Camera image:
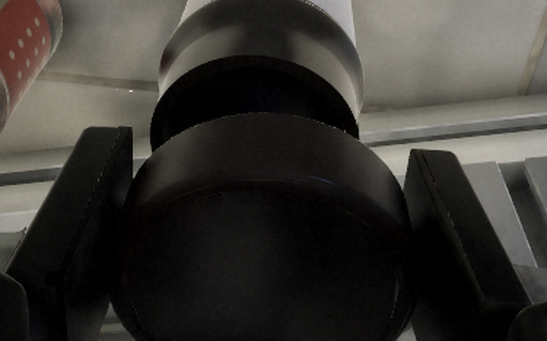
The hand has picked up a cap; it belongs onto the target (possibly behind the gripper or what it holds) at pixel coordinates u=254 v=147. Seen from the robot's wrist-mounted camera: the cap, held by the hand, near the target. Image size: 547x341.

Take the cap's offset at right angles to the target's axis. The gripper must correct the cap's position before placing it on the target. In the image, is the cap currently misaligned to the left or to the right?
To the right
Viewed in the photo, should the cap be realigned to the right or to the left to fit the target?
Left
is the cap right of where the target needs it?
yes
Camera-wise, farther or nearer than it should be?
Nearer
